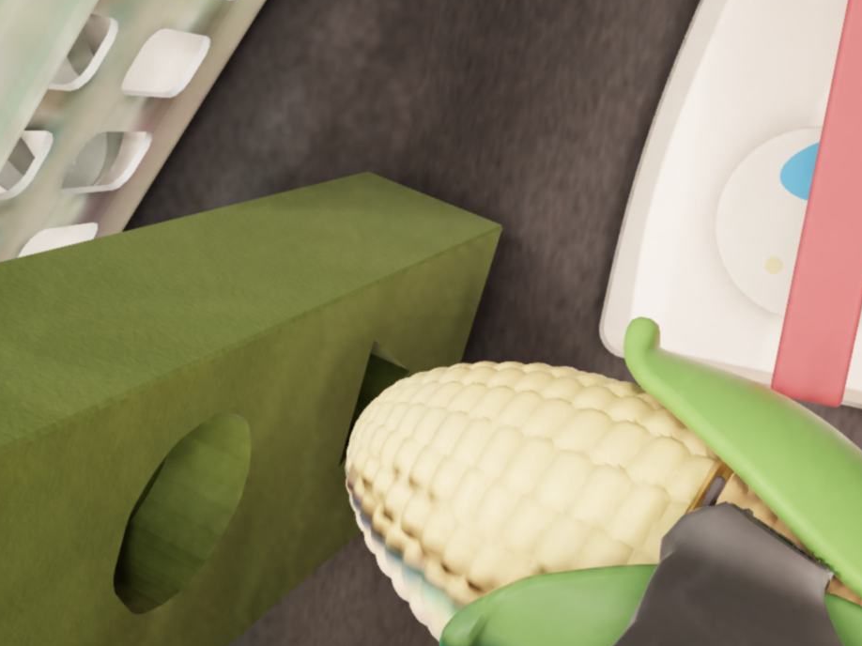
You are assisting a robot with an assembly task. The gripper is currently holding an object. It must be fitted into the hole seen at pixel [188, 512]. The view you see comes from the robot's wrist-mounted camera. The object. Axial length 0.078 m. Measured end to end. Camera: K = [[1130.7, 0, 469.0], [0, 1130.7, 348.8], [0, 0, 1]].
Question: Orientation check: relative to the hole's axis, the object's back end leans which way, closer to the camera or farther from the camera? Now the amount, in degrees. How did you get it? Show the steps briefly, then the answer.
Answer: If it were straight, the object would be seen about 71° from end-on
It's seen about 68° from end-on
Its back end leans 71 - 68 = 3° closer to the camera, so its leading end points farther from the camera
So: Closer, 3 degrees

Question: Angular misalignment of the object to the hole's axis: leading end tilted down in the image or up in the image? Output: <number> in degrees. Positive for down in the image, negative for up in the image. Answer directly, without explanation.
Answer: -3

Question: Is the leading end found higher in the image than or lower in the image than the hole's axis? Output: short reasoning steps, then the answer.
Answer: Leading end at (361, 424), hole at (188, 512)
Gap along the axis ≈ 22.0 mm
Pushed straight in, it lands at (211, 353)
Its miss has a component of 152.0 px up in the image
Scale that way ≈ 7.71 px/mm
Offset = 152.0 / 7.71 = 19.7 mm
So: Higher

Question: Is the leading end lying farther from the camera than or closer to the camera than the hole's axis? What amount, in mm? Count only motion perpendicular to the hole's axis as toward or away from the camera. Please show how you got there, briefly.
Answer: Leading end at (361, 424), hole at (188, 512)
Gap along the axis ≈ 22.0 mm
Pushed straight in, it lands at (211, 353)
Its miss has a component of 53.9 px closer to the camera
Scale that way ≈ 3.33 px/mm
Offset = 53.9 / 3.33 = 16.2 mm
So: Closer, 16.2 mm

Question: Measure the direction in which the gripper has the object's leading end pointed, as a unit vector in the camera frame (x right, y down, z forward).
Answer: [-0.85, -0.42, 0.32]

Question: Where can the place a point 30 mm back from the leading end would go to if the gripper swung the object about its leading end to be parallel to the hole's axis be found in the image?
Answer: (586, 530)
